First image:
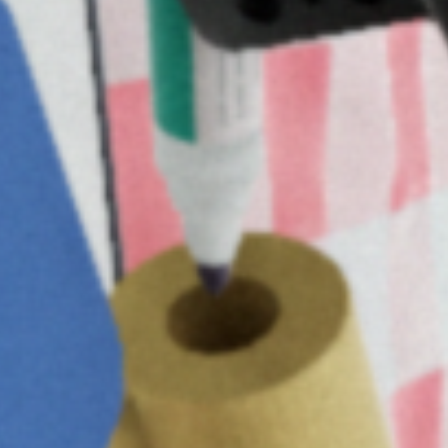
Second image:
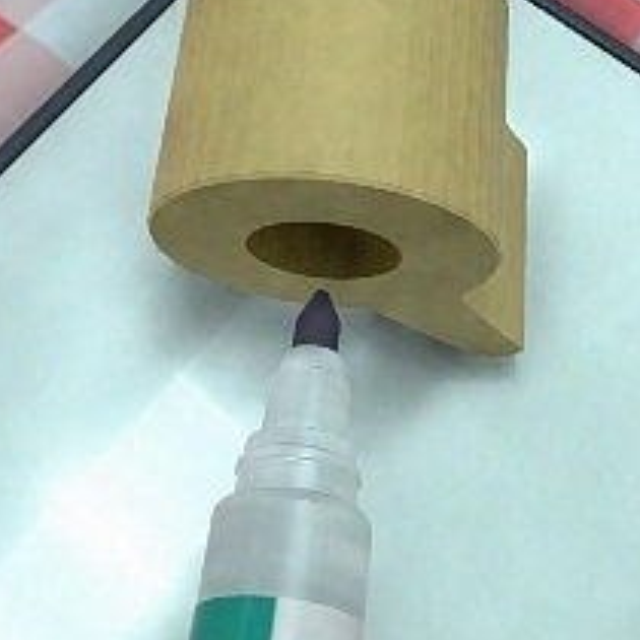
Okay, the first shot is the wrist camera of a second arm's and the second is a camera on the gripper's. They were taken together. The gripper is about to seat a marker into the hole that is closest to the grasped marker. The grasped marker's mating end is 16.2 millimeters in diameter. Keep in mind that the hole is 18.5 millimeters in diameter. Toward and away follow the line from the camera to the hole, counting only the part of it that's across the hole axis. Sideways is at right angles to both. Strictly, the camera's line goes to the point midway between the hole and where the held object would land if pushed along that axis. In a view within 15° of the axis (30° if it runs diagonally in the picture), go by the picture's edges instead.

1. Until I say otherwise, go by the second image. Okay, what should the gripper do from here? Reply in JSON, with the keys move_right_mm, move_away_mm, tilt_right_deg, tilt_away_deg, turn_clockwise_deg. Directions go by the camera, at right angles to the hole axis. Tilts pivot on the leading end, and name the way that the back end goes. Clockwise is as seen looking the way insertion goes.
{"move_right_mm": -0.4, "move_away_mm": -0.1, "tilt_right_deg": 1, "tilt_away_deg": 12, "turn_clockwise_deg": 0}
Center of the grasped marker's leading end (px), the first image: (214, 293)
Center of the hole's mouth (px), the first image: (222, 315)
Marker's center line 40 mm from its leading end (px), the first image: (206, 89)
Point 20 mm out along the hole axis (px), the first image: (191, 218)
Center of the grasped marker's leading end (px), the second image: (322, 291)
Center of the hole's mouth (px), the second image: (323, 252)
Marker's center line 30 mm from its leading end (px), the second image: (288, 555)
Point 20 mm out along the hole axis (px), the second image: (305, 423)
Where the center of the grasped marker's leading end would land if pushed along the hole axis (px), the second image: (326, 252)
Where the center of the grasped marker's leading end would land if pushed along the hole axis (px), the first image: (221, 316)
